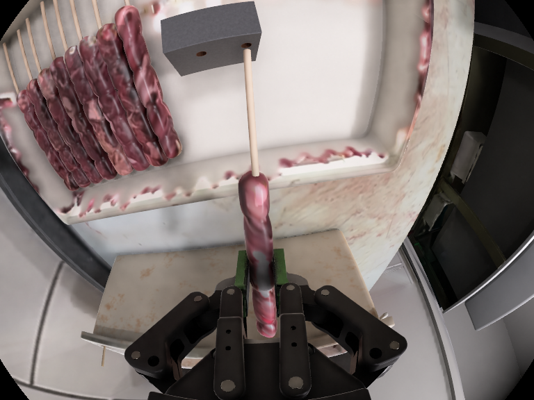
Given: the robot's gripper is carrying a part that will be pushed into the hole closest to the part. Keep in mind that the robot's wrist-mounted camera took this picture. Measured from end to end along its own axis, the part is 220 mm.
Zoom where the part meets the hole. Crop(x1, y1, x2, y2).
crop(190, 0, 290, 100)
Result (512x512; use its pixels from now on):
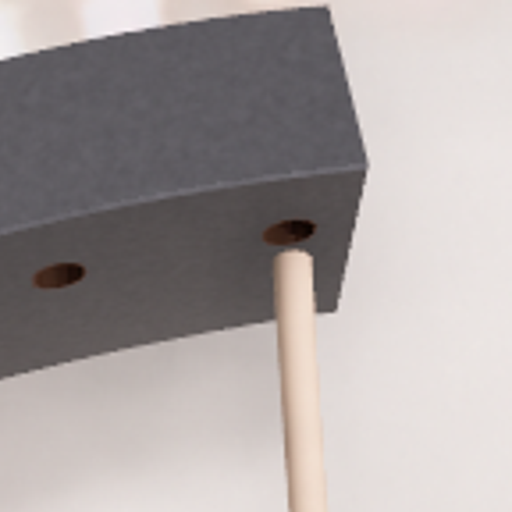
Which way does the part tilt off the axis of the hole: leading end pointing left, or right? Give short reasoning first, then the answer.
Leading end at (291,255)
20 mm back along its center line: (302,424)
If it were straight, that would be at (325,416)
The difference has a component of 24.4 px left
At about 9.57 px/mm, that's 24.4 / 9.57 = 2.5 mm
Its tail end leans asin(2.5 / 20) = 7° that way, so its leading end points right
Final answer: Right
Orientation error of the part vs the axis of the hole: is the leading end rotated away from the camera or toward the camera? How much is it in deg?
Toward, 5°
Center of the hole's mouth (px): (289,232)
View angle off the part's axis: 69°
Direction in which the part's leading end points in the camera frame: [-0.06, -0.94, -0.33]
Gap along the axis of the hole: 3.1 mm
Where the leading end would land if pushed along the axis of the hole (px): (286,232)
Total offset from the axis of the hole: 0.3 mm
